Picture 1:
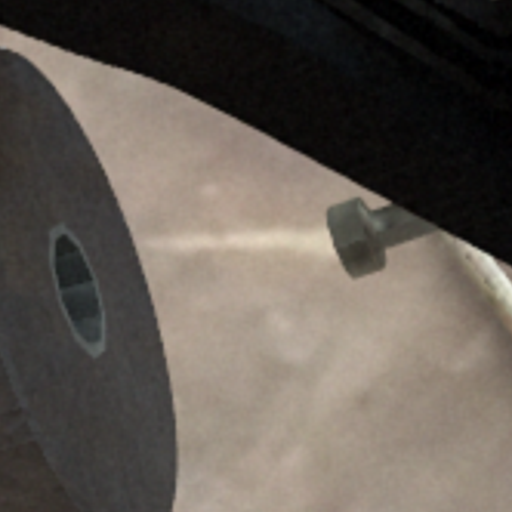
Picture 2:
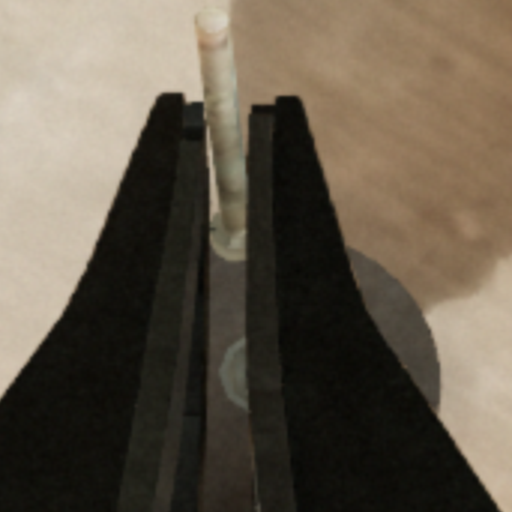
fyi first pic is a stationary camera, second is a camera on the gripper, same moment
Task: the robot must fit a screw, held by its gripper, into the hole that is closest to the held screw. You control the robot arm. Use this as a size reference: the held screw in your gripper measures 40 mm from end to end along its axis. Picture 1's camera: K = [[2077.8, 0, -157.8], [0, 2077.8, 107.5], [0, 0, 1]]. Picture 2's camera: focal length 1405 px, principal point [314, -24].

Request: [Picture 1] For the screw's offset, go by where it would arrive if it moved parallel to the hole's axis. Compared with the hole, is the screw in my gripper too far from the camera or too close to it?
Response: It's too far from the camera.
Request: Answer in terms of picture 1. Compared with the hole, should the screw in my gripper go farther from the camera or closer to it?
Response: It should go closer to the camera.
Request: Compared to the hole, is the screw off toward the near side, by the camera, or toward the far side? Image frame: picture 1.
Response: Toward the far side, 6.0 mm.
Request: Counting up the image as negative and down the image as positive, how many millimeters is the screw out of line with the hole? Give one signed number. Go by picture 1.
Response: +2.5 mm
